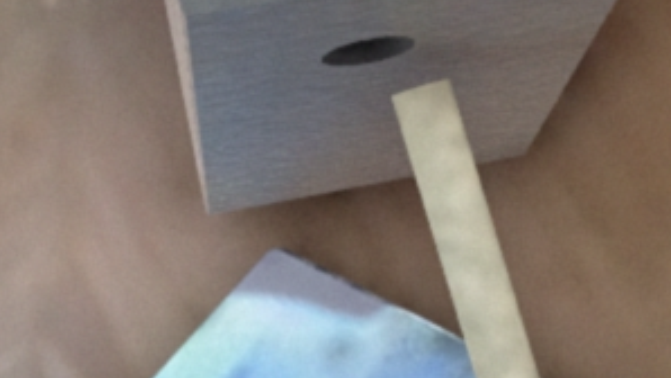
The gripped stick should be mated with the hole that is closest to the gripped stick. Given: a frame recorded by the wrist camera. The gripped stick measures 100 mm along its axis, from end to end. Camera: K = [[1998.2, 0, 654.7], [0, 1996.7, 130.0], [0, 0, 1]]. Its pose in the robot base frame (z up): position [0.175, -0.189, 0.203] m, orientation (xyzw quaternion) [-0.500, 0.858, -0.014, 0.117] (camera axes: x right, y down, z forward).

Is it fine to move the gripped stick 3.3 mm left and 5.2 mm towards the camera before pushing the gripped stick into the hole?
Not yet. Swing the gripped stick's rear end 5 degrees left and 10 degrees towards the camera, pivoting on its leading end. Then make that move, and guide it straight in.

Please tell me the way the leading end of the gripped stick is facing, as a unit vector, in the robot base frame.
[0.96, -0.23, 0.19]

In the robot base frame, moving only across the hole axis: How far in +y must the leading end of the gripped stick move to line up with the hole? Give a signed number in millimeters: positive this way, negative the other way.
1.7

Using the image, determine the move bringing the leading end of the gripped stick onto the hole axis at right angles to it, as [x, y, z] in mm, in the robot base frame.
[0.5, 1.7, 5.9]
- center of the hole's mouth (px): (368, 51)
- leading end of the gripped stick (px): (420, 87)
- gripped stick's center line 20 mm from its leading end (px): (493, 329)
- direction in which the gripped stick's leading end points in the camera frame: [-0.29, -0.96, 0.00]
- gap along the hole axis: 2.4 mm
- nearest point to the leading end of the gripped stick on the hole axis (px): (375, 81)
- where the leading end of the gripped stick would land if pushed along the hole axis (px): (413, 58)
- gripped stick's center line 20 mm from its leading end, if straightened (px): (473, 333)
